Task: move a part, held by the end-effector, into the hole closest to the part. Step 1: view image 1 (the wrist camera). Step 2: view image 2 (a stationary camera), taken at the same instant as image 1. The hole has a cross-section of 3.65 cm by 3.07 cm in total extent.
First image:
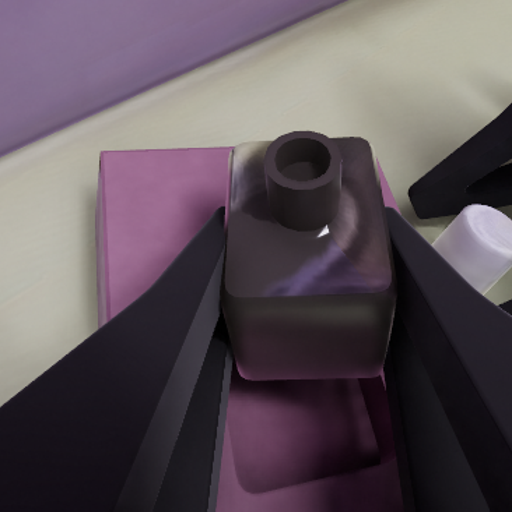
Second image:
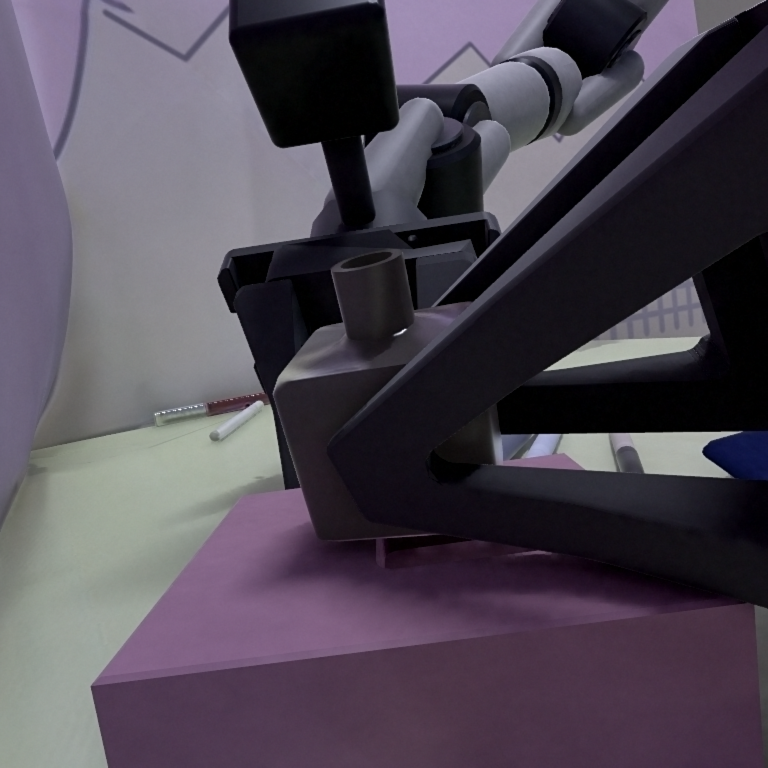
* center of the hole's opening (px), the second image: [478, 519]
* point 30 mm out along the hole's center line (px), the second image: [458, 351]
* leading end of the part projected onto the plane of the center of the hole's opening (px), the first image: [300, 308]
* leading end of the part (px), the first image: [307, 297]
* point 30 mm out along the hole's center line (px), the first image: [352, 289]
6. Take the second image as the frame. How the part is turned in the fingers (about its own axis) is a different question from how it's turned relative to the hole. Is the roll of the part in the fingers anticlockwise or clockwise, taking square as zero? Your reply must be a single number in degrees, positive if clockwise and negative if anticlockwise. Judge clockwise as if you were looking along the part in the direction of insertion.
-1
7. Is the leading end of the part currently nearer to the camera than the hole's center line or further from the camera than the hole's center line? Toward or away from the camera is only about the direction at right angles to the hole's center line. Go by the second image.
further
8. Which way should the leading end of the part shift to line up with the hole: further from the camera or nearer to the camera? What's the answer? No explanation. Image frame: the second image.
nearer
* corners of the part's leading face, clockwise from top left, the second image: [350, 464], [504, 448], [505, 535], [313, 548]
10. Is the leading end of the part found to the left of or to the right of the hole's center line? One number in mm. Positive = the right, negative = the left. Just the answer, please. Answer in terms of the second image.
-10.5
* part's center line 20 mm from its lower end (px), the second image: [391, 396]
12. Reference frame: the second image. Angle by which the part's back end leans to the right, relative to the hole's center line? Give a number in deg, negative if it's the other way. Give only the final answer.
-5
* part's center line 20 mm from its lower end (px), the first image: [308, 239]
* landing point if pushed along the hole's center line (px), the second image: [419, 520]
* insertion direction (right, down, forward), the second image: [0.14, 0.98, 0.12]
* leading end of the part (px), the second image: [416, 494]
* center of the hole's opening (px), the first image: [300, 363]
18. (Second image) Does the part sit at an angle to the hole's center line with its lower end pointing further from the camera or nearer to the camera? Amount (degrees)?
15 deg further
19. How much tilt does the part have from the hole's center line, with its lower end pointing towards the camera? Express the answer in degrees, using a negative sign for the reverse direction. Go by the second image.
-15
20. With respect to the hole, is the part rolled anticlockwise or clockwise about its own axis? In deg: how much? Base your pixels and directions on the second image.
14 deg clockwise
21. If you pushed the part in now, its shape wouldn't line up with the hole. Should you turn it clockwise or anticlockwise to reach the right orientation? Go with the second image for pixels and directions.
Turn it anticlockwise.
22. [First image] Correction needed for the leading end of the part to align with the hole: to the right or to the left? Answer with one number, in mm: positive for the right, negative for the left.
-0.5
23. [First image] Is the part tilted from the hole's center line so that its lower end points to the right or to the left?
right
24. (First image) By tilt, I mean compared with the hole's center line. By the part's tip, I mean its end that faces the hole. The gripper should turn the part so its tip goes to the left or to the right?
So the tip goes to the left.
